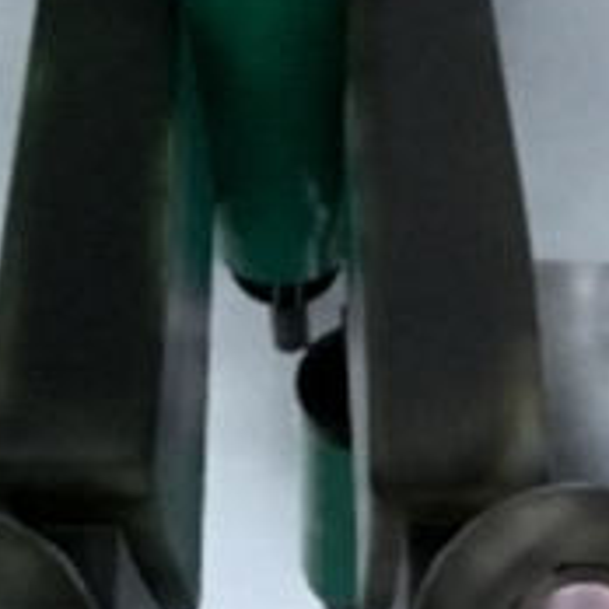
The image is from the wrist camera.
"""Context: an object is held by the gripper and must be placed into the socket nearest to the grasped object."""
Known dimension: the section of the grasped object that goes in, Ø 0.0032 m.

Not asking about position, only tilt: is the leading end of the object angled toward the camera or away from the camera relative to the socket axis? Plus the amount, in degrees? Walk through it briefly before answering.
Leading end at (290, 336)
30 mm back along its center line: (278, 158)
If it were straight, that would be at (278, 93)
The difference has a component of 60.6 px toward the camera
At about 11.93 px/mm, that's 60.6 / 11.93 = 5.1 mm
Its tail end leans asin(5.1 / 30) = 10° that way, so its leading end points away from the camera
Answer: away, 10°

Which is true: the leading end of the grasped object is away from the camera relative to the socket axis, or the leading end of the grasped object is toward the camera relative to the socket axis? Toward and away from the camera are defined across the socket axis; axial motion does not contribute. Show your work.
Leading end at (290, 336), socket at (364, 380)
Gap along the axis ≈ 2.6 mm
Pushed straight in, it lands at (291, 352)
Its miss has a component of 28.6 px away from the camera
Scale that way ≈ 10.36 px/mm
Offset = 28.6 / 10.36 = 2.8 mm
Answer: away
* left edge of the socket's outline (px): (310, 381)
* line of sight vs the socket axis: 30°
